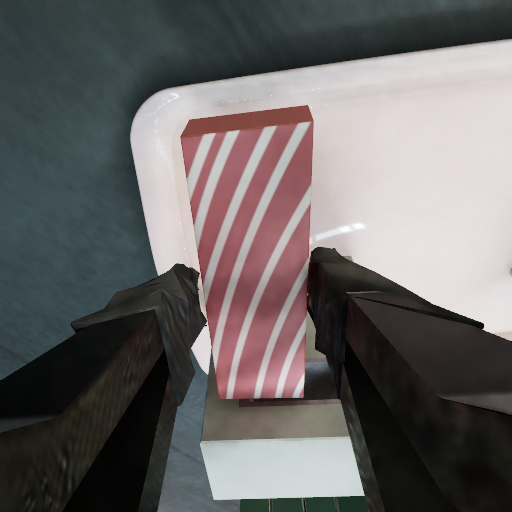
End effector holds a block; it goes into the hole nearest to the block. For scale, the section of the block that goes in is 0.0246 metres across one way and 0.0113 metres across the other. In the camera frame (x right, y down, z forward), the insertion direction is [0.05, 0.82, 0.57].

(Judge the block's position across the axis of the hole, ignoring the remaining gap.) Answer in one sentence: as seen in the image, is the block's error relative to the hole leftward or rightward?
Its error is leftward.
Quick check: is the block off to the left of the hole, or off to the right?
It's off to the left.
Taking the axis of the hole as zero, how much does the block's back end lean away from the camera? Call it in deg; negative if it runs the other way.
+2
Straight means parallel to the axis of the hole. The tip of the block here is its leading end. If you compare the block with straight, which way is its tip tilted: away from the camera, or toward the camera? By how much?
Toward the camera, 2 degrees
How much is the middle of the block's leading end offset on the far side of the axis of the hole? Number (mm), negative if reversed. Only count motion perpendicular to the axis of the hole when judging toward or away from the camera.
-2.3
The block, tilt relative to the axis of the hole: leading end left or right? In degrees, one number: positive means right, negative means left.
0
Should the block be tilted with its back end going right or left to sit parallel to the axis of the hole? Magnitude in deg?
0°
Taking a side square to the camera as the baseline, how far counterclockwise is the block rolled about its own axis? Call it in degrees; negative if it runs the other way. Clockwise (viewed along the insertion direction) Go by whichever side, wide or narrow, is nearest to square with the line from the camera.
-4
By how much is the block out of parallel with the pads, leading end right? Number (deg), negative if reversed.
+1
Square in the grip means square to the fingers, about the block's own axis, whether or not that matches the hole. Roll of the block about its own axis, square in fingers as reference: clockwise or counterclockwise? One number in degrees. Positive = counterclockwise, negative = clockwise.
-2
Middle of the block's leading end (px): (261, 382)
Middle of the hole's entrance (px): (293, 380)
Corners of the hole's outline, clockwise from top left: (249, 364), (334, 361), (342, 398), (249, 402)
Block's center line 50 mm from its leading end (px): (251, 239)
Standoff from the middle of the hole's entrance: 2.2 mm
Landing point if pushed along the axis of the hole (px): (261, 387)
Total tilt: 2°
